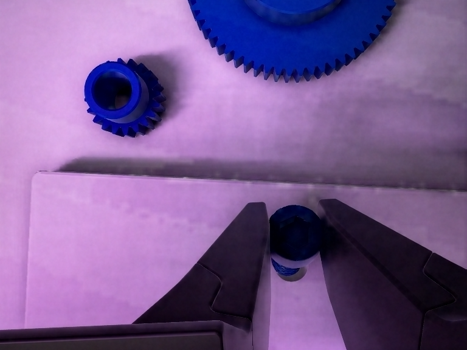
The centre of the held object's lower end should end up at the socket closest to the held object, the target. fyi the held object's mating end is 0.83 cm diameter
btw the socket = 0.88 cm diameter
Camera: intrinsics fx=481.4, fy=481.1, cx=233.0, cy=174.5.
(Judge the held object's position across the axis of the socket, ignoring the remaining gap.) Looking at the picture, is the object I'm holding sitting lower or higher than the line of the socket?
higher
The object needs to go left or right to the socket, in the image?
Right
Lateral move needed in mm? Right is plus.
1.6 mm
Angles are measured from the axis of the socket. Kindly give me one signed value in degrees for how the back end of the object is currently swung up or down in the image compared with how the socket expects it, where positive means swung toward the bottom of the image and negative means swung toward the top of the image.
-23°
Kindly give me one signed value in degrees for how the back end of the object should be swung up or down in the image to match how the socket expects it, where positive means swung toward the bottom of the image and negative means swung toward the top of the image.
+23°
